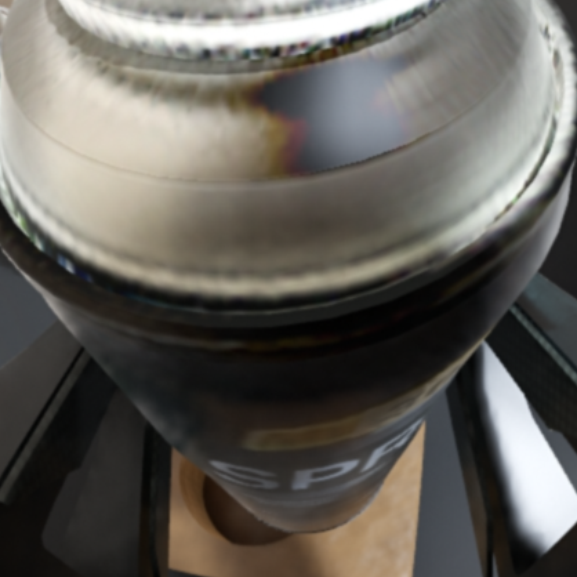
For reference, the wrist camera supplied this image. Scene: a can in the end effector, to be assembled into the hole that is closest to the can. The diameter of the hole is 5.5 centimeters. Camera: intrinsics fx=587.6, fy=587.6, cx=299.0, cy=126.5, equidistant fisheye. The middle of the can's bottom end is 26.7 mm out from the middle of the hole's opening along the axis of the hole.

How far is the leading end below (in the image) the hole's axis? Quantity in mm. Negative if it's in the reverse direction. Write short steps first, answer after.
Leading end at (306, 453), hole at (251, 473)
Gap along the axis ≈ 26.7 mm
Pushed straight in, it lands at (314, 470)
Its miss has a component of 2.3 px up in the image
Scale that way ≈ 2.6 px/mm
Offset = 2.3 / 2.6 = 0.9 mm
Final answer: -0.9
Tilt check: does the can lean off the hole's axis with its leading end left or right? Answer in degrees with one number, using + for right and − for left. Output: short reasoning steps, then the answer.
Leading end at (306, 453)
50 mm back along its center line: (303, 414)
If it were straight, that would be at (284, 404)
The difference has a component of 19.1 px right
At about 4.15 px/mm, that's 19.1 / 4.15 = 4.6 mm
Its rear end leans asin(4.6 / 50) = 5° that way, so its leading end points left
Final answer: -5
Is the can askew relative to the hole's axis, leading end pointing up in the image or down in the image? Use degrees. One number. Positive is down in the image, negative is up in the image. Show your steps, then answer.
Leading end at (306, 453)
50 mm back along its center line: (303, 414)
If it were straight, that would be at (284, 404)
The difference has a component of 10.3 px down in the image
At about 3.82 px/mm, that's 10.3 / 3.82 = 2.7 mm
Its rear end leans asin(2.7 / 50) = 3° that way, so its leading end points up in the image
Final answer: -3
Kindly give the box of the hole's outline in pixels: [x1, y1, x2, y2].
[179, 404, 327, 545]
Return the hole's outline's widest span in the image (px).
149 px
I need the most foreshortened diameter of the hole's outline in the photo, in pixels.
140 px
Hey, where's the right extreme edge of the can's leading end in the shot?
(390, 449)
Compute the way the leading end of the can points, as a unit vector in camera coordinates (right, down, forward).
[0.02, 0.68, 0.73]
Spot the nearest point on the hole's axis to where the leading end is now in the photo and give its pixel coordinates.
(235, 456)
